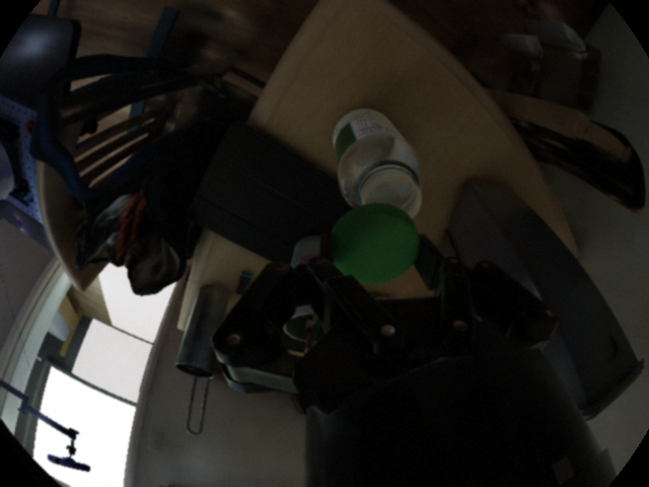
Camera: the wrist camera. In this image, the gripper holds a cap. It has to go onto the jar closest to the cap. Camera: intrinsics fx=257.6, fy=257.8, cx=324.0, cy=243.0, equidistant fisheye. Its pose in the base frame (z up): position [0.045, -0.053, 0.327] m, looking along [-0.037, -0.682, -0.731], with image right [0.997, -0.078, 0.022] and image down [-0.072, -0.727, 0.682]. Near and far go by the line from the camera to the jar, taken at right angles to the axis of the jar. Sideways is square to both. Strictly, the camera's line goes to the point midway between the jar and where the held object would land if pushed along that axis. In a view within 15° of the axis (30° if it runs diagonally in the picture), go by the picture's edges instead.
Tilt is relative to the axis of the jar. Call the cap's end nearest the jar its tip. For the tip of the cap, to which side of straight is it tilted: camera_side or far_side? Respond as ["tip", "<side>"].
["tip", "far_side"]

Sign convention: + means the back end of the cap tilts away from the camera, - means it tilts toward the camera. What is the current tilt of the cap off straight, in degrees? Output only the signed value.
-6

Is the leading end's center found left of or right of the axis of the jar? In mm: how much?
left, 21.4 mm

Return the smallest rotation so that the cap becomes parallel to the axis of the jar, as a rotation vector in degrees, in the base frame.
[6, 1, 0]
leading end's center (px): x=373, y=242
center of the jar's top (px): x=393, y=205
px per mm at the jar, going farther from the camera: 1.0
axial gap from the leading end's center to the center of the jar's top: 36.0 mm
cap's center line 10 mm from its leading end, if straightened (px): x=376, y=252
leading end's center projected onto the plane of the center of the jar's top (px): x=366, y=210
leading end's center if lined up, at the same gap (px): x=405, y=236
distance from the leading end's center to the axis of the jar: 21.6 mm
